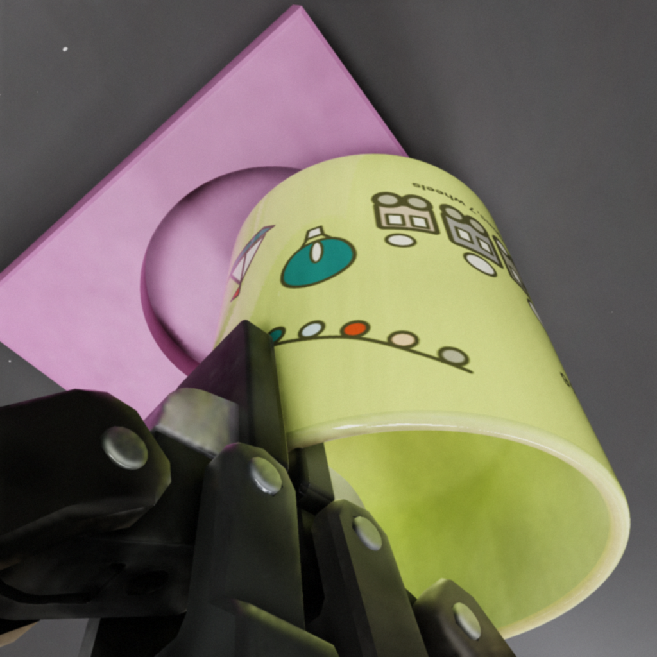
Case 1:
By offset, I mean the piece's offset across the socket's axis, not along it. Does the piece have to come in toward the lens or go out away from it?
out
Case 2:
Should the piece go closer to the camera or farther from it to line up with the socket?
Farther
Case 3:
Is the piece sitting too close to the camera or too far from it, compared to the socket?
Too close
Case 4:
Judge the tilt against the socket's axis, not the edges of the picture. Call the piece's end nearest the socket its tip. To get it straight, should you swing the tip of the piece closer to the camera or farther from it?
farther
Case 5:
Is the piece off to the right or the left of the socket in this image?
The right
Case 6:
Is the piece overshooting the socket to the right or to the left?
right
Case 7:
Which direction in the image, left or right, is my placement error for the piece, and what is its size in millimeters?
Right, 30 mm
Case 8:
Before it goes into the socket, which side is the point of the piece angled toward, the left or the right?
It's angled toward the right.
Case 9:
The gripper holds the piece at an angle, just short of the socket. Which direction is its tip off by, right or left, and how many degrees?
Right, 9 degrees
